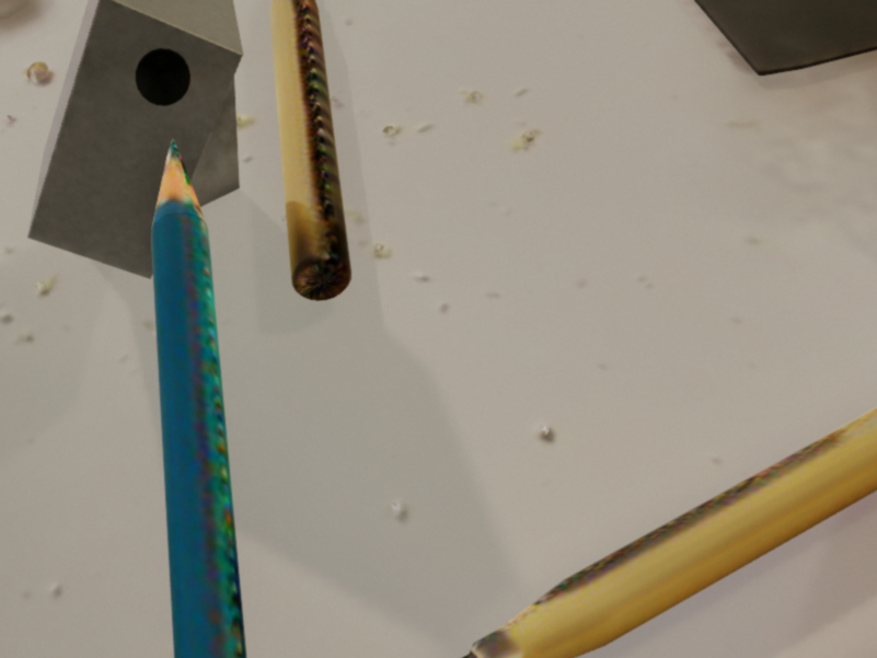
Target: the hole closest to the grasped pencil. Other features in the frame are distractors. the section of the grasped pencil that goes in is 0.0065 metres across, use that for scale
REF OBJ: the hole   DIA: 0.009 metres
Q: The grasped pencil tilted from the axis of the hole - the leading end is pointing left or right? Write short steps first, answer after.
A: Leading end at [172, 138]
50 mm back along its center line: [195, 449]
If it were straight, that would be at [180, 343]
The difference has a component of 13.1 px right
At about 9.17 px/mm, that's 13.1 / 9.17 = 1.4 mm
Its back end leans asin(1.4 / 50) = 2° that way, so its leading end points left
Final answer: Left

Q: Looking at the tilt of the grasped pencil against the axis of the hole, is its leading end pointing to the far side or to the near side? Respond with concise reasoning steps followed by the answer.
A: If it were straight, the grasped pencil would be seen about 23° from end-on
It's seen about 42° from end-on
Its back end leans 42 - 23 = 19° to the far side, so its leading end points to the near side
Final answer: Near side

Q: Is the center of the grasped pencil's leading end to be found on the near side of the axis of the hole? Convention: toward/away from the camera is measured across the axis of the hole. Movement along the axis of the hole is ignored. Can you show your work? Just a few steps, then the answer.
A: Leading end at [172, 138], hole at [162, 77]
Gap along the axis ≈ 31.2 mm
Pushed straight in, it lands at [169, 58]
Its miss has a component of 18.9 px to the near side
Scale that way ≈ 6.42 px/mm
Offset = 18.9 / 6.42 = 2.9 mm
Final answer: Yes

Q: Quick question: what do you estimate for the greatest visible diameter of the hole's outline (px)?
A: 57 px

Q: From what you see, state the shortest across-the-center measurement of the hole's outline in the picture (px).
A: 54 px
